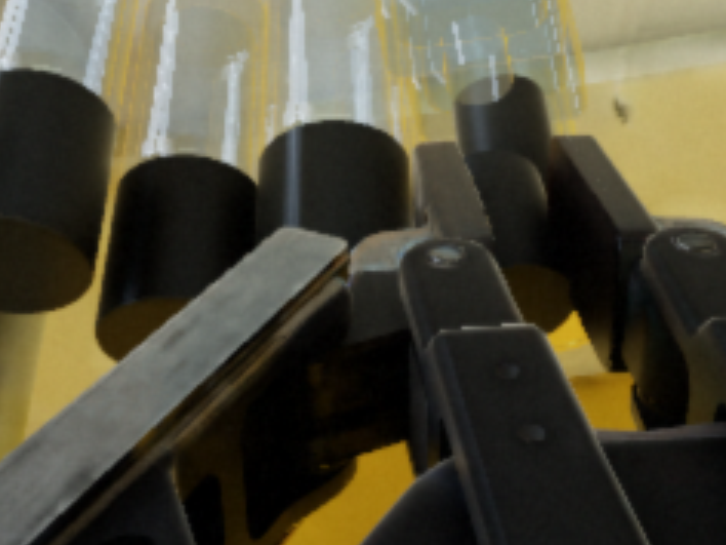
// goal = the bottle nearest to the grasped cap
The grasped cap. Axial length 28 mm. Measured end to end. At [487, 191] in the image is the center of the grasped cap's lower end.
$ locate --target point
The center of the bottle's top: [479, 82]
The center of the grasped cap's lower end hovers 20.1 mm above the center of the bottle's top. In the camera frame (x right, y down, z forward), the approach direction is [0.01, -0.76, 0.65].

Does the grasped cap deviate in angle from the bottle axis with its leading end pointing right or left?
left

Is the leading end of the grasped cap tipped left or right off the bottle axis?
left

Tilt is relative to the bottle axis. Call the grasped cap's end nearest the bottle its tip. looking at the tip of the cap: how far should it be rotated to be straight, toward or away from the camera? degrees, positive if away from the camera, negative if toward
-10°

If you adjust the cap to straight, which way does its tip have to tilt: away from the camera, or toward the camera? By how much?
Toward the camera, 10 degrees

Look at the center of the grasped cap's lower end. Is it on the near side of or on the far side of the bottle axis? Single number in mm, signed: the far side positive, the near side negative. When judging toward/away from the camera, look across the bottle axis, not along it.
7

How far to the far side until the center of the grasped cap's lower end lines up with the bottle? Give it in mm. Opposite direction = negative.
-7
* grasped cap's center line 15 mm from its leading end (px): [502, 251]
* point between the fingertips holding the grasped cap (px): [500, 191]
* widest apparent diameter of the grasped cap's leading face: 109 px
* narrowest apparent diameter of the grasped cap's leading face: 78 px
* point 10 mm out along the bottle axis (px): [485, 122]
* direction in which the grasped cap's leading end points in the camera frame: [-0.02, -0.62, 0.78]
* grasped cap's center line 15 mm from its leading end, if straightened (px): [497, 261]
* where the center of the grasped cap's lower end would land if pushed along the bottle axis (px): [475, 108]
